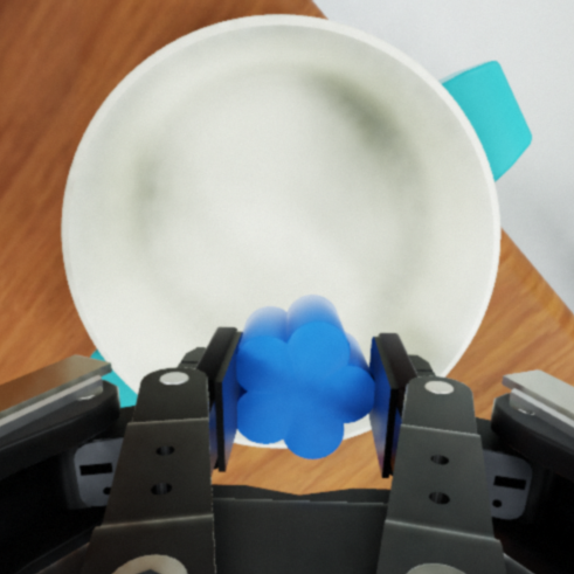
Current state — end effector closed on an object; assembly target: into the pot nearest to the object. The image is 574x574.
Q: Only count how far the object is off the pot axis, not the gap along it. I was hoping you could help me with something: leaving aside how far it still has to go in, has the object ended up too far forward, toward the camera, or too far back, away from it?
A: back

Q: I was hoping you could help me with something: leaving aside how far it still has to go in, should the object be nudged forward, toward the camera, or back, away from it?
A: forward

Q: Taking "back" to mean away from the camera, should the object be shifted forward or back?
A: forward

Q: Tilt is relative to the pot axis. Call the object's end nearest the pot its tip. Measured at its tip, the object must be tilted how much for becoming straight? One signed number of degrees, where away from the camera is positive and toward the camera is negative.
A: -9°

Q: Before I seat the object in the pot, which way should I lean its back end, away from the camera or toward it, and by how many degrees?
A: Away from the camera, by 9 degrees.

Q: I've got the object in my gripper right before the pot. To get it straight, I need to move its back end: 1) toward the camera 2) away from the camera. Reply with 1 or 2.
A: 2

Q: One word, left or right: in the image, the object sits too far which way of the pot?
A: right
